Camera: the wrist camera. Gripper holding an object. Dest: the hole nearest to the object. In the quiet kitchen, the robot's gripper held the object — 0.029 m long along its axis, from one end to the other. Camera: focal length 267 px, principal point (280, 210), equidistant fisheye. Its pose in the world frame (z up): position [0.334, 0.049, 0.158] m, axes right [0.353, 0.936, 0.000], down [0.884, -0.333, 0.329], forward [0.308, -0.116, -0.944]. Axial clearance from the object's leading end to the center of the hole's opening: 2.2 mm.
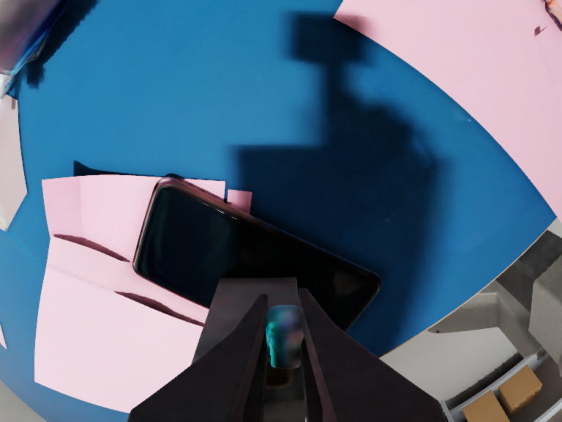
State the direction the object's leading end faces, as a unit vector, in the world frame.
[0.94, -0.34, -0.08]
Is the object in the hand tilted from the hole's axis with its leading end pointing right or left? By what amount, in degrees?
0°
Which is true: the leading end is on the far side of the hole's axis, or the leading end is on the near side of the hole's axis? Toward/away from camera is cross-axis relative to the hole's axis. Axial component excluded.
far side
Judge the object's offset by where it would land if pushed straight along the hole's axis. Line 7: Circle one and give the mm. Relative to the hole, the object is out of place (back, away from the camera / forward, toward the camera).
Back, away from the camera, 4.8 mm
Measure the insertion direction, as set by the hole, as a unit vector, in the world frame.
[0.94, -0.33, 0.00]
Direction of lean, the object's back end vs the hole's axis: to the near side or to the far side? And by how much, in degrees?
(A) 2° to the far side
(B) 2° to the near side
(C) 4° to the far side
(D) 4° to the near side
D
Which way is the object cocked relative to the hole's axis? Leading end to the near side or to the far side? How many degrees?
4° to the far side
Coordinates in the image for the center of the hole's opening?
(271, 370)
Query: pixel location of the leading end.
(285, 358)
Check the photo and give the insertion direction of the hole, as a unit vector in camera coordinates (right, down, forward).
[0.03, 0.94, 0.33]
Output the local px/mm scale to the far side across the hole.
1.8
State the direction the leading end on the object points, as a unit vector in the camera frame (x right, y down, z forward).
[0.02, 0.92, 0.40]
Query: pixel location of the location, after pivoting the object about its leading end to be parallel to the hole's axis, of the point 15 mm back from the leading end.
(285, 335)
